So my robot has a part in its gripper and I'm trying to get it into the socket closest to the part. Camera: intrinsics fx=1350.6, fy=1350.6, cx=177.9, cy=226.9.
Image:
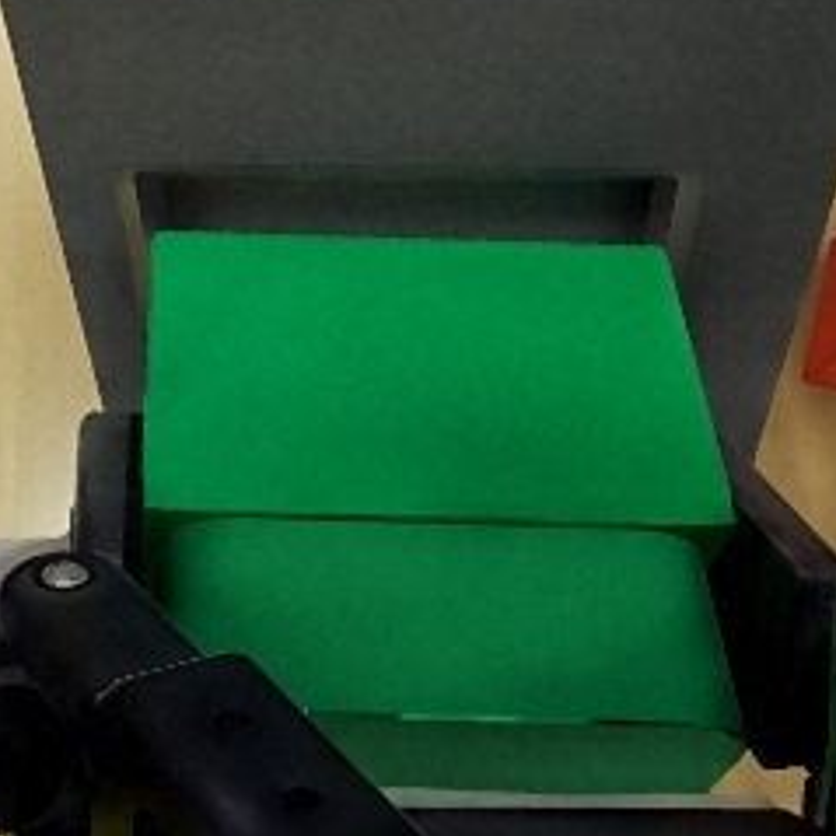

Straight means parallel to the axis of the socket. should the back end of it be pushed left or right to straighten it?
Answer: left
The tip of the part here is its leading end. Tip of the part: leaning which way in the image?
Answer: Left
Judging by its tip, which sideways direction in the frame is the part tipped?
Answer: Left
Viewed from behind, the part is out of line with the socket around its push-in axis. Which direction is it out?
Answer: Clockwise
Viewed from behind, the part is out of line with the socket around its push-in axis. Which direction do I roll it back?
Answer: Counterclockwise
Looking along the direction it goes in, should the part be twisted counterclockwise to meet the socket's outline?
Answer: Yes.
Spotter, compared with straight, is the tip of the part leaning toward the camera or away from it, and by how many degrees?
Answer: Toward the camera, 4.8°
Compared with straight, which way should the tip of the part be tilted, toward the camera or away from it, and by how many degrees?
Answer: Away from the camera, 4.8°
